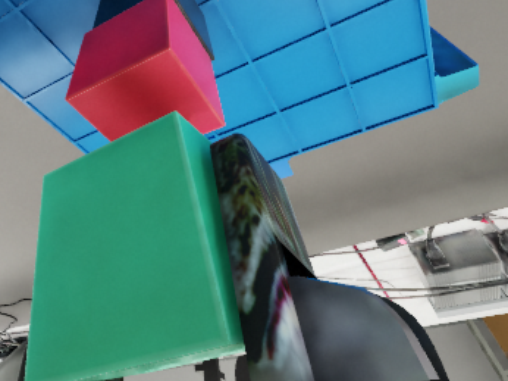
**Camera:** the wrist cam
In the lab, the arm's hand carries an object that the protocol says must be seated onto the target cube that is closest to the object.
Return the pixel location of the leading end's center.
(149, 170)

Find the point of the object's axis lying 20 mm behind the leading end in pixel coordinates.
(162, 263)

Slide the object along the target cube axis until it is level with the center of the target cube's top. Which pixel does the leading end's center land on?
(150, 108)

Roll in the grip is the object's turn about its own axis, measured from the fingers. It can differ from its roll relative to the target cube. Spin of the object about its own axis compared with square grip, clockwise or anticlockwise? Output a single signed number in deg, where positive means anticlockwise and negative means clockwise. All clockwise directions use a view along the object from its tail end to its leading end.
-1.3

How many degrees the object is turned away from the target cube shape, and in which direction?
1.8° counterclockwise

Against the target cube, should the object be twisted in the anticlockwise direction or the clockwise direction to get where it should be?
clockwise

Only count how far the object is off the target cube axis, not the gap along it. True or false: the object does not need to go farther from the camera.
False

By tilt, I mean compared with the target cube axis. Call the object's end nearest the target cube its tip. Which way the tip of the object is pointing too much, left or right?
It points too much to the left.

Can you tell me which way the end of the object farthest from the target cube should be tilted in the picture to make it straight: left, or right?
Left

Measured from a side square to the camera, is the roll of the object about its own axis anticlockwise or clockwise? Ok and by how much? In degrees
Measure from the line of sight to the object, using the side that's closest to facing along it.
Anticlockwise, 29.5°

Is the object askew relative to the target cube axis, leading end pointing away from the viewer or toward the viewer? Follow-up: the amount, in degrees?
Toward, 8.1°

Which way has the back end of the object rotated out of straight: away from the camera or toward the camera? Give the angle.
Away from the camera, 8.1°
